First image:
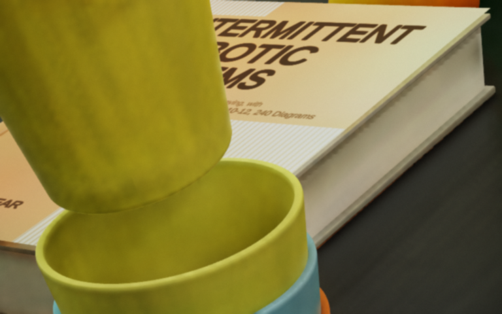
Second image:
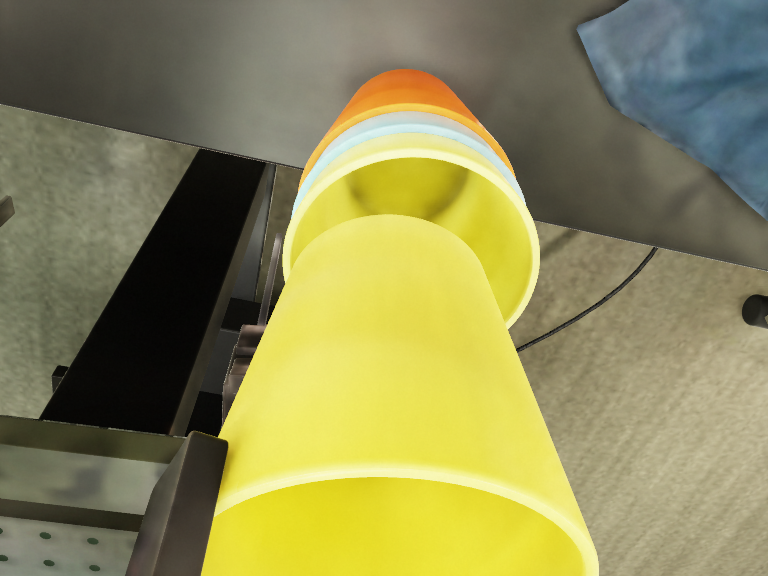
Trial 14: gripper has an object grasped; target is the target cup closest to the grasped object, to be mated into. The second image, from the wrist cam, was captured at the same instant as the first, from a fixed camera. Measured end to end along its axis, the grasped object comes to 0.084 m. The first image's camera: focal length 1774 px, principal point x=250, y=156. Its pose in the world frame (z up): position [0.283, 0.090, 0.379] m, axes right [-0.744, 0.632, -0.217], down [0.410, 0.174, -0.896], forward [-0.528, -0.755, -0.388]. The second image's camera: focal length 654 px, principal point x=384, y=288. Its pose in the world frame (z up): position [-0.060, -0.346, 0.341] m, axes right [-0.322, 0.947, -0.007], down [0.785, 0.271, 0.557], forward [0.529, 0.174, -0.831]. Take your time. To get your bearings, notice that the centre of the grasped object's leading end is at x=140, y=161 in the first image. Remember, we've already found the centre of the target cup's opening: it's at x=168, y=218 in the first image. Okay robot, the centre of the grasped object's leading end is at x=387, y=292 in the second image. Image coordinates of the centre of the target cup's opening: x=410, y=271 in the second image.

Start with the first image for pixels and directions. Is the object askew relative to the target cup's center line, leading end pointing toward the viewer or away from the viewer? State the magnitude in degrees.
5° away

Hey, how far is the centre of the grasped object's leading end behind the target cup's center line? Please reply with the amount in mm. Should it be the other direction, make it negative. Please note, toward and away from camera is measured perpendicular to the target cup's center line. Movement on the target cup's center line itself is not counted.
6.8

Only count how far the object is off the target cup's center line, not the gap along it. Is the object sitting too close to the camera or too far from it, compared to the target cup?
Too far
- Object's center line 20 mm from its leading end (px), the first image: x=118, y=102
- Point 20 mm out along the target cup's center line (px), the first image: x=151, y=155
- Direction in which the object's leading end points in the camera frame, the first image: [0.28, 0.83, 0.47]
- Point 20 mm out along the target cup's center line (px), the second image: x=412, y=309
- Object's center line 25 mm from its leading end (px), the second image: x=386, y=357
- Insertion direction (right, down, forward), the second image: [0.01, -0.56, 0.83]
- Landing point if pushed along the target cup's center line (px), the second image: x=387, y=262
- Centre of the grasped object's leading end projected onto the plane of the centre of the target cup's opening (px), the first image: x=154, y=212

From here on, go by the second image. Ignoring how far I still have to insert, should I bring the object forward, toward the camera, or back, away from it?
I should bring it back.

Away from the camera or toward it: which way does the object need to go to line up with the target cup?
away
